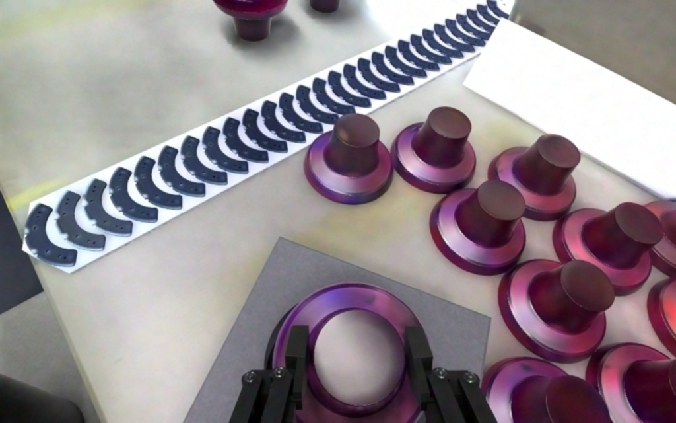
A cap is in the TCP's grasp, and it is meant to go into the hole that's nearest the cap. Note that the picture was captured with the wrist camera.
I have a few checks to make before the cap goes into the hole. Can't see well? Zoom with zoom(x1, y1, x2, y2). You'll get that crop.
zoom(190, 133, 480, 423)
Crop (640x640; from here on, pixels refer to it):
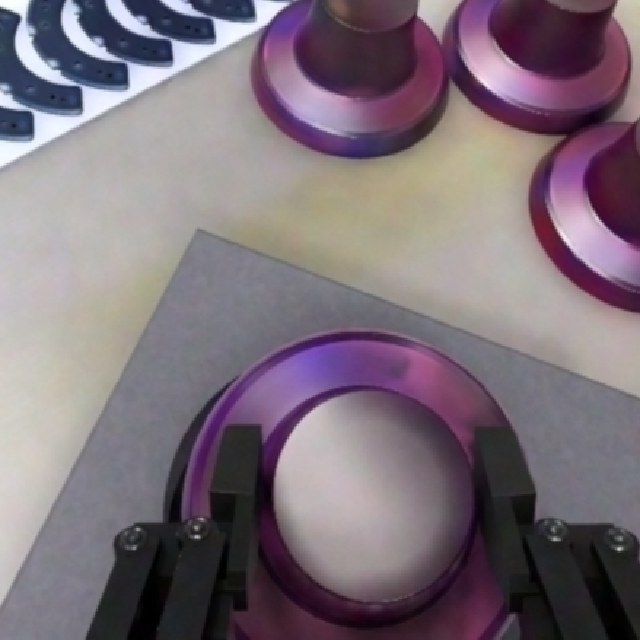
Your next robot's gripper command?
Tilt the cap's rear end 6° right and 10° toward the top of the picture, pivoting on its lower end. Move the cap 4.1 mm left and 3.8 mm toward the top of the picture. Then push it straight in.
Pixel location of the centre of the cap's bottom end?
(360,504)
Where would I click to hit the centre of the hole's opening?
(331,507)
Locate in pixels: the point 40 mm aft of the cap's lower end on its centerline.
(371,493)
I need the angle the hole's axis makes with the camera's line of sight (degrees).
15°
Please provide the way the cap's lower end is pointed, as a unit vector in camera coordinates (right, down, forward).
[-0.02, 0.38, 0.92]
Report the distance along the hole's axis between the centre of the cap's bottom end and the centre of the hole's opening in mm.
Unclear from nearly end-on: roughly 17 to 42 mm. A side view would settle it.
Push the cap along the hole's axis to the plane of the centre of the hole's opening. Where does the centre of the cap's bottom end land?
(348,524)
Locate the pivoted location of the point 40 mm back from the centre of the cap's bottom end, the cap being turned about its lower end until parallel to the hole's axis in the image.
(391,453)
